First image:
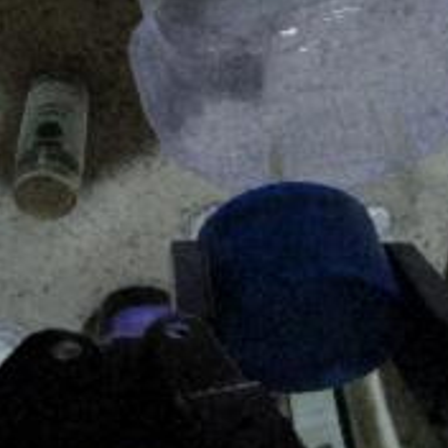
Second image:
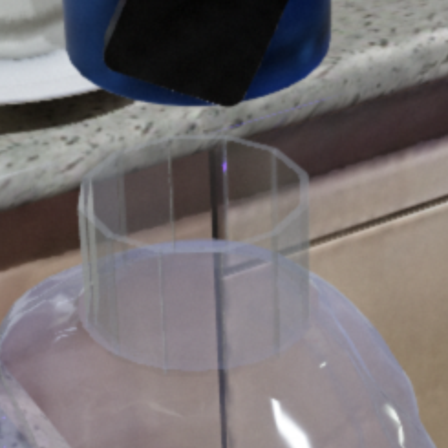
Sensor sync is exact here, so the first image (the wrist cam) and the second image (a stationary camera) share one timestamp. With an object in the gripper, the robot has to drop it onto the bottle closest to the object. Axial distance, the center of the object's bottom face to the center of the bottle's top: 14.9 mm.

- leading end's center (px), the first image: [282, 243]
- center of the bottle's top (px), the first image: [351, 203]
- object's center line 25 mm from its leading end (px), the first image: [303, 335]
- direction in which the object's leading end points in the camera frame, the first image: [-0.01, -0.67, 0.75]
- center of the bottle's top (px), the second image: [192, 191]
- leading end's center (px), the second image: [197, 46]
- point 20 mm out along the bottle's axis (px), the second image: [188, 76]
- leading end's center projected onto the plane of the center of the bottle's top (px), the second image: [200, 128]
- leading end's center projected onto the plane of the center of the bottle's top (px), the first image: [273, 197]
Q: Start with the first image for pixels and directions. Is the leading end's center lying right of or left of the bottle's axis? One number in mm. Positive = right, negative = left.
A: -18.1
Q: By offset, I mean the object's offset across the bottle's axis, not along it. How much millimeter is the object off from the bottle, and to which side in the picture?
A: 18.1 mm to the left
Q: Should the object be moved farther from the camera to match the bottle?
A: Yes
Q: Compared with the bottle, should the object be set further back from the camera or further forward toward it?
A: Further back
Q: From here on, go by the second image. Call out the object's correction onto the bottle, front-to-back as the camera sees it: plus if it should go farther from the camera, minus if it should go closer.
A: -19.8 mm
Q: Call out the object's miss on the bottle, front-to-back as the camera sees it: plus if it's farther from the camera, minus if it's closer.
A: +19.8 mm
